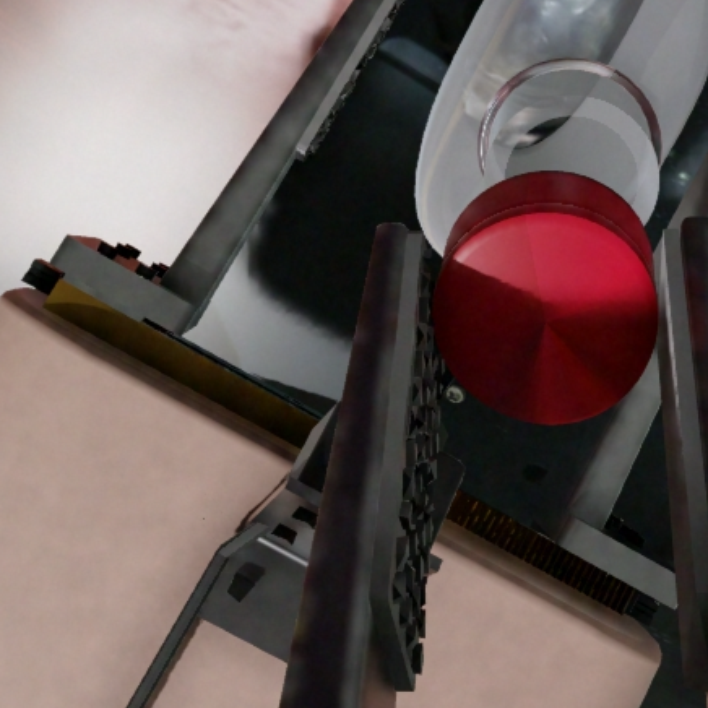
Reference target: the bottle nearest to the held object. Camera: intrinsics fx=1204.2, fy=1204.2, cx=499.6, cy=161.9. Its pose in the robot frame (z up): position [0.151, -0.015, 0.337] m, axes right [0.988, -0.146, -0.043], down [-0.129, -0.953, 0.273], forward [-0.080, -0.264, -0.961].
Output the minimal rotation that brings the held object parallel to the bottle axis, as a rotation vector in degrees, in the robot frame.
[0, 1, 0]

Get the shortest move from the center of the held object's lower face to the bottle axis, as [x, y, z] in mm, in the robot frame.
[4.8, 12.1, 0.0]

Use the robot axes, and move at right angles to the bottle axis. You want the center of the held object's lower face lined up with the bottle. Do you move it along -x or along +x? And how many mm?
+x, 4.8 mm

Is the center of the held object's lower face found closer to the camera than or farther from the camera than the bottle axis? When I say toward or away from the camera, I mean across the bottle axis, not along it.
Farther

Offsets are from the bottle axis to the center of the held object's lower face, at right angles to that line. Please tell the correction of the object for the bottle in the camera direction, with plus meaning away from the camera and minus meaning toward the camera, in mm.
-12.6 mm

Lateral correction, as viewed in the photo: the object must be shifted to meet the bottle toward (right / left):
Right

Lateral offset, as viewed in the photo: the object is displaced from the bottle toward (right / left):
Left

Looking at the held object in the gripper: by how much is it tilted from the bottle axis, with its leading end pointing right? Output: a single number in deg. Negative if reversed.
1
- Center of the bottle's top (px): (571, 180)
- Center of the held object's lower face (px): (549, 272)
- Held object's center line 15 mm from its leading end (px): (546, 314)
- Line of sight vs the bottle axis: 17°
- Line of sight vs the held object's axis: 21°
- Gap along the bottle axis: 3.3 mm
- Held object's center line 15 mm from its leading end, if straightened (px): (548, 314)
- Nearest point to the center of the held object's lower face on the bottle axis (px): (571, 187)
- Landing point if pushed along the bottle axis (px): (549, 264)
